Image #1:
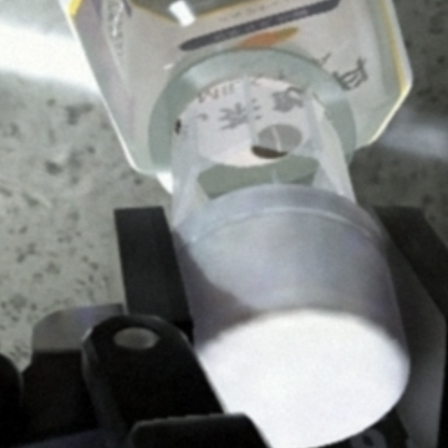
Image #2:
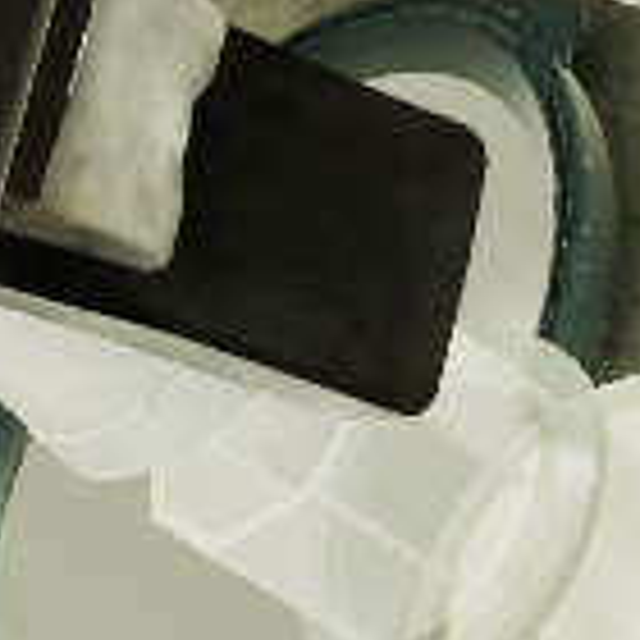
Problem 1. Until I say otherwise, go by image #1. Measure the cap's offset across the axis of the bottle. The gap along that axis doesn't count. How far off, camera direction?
3 mm too far from the camera.
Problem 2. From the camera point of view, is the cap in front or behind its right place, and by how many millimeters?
Behind, 3 mm
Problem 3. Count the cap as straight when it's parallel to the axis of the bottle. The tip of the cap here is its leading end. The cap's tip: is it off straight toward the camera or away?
Toward, by 12.2°.
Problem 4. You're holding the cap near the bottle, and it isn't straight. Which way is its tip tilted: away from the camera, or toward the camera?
toward
